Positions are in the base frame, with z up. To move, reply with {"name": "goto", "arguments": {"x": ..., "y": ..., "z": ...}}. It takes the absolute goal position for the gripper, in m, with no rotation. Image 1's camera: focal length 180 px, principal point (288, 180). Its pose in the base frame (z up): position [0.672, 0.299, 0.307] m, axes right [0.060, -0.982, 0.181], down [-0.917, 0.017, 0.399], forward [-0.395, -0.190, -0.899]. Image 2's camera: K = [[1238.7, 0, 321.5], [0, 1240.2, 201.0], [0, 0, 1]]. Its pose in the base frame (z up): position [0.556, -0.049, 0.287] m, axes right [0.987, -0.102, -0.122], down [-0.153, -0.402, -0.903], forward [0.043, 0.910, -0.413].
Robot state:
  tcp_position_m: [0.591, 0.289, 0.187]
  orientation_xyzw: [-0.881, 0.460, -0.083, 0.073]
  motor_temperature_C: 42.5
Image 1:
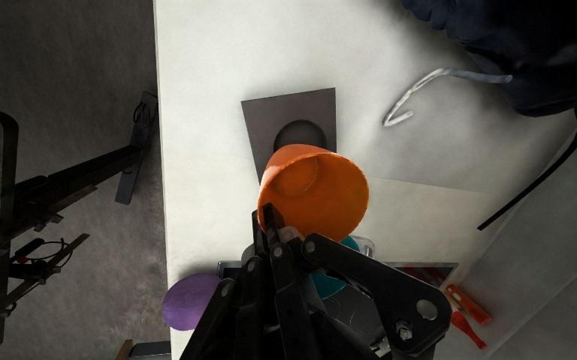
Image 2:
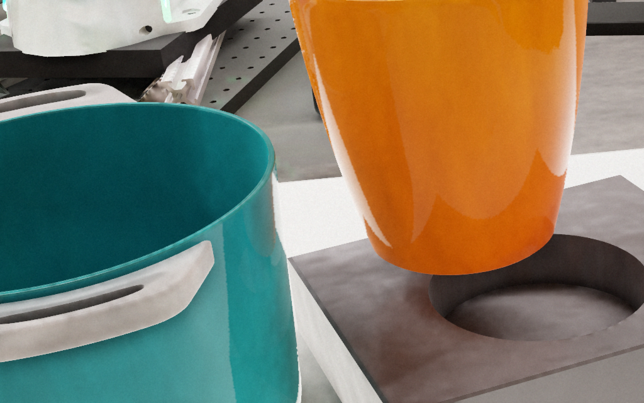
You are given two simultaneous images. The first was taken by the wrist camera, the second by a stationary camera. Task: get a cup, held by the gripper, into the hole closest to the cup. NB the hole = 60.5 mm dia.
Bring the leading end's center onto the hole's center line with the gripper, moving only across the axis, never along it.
{"name": "goto", "arguments": {"x": 0.609, "y": 0.278, "z": 0.187}}

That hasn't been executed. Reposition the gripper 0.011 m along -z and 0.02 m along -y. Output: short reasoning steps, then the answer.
Now at [0.591, 0.289, 0.187]
Move by [0.000, -0.020, -0.011]
x: 0.591 + 0.000 = 0.591
y: 0.289 - 0.020 = 0.269
z: 0.187 - 0.011 = 0.176
=> {"name": "goto", "arguments": {"x": 0.591, "y": 0.269, "z": 0.176}}
